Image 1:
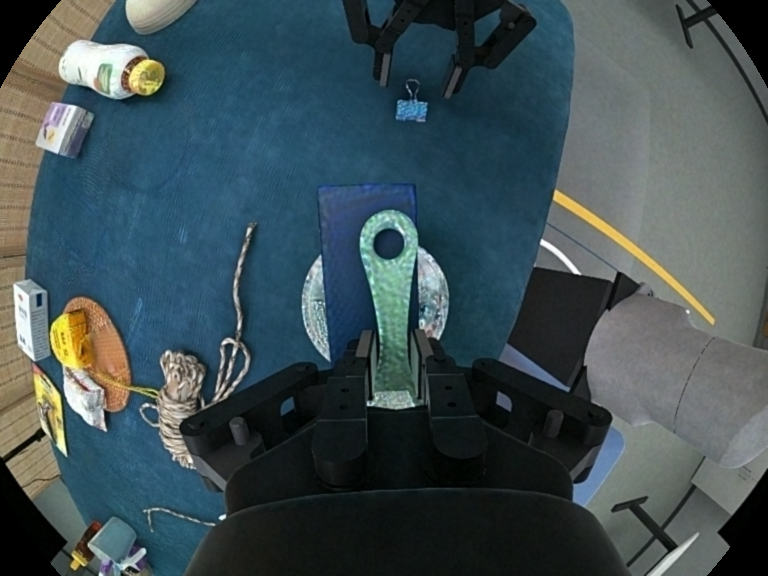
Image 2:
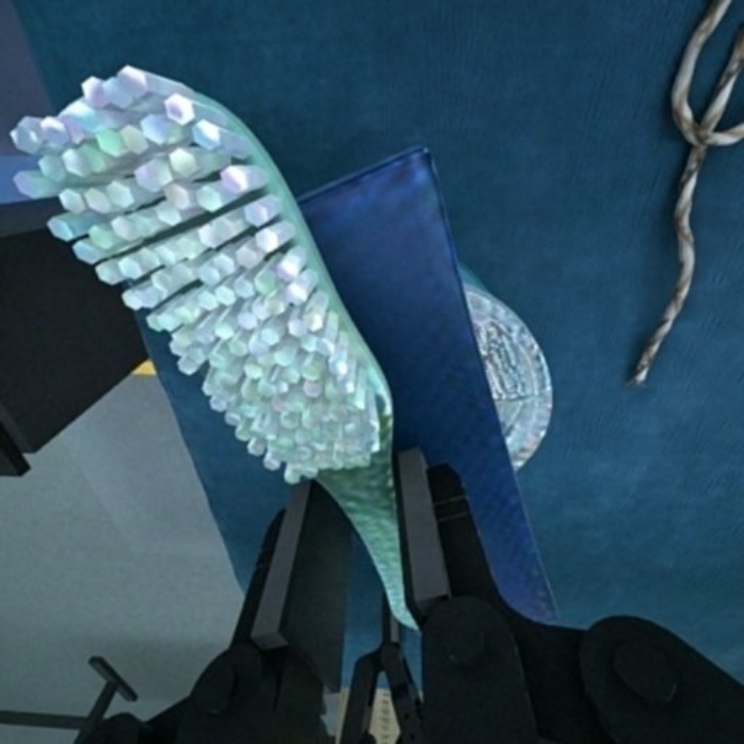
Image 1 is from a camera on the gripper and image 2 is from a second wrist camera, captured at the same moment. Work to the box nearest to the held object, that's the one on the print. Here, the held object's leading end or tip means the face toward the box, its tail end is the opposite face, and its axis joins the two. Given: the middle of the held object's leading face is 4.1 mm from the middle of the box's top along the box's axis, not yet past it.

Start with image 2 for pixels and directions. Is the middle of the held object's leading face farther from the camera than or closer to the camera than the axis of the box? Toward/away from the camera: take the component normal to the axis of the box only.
closer

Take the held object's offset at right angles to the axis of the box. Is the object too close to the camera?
Yes.

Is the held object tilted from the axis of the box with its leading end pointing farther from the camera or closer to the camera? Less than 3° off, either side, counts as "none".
none
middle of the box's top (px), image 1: (373, 326)
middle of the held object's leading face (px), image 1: (393, 361)
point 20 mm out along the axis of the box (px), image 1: (374, 338)
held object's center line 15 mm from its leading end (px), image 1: (395, 371)
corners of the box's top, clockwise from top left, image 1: (316, 185), (415, 181), (421, 437), (339, 443)
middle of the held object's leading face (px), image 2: (359, 468)
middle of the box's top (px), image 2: (421, 496)
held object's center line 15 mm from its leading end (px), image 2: (355, 521)
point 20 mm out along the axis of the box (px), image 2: (425, 568)
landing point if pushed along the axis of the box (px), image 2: (361, 456)
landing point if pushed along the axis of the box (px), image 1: (392, 358)

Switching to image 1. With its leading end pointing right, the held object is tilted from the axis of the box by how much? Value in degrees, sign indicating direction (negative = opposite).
1
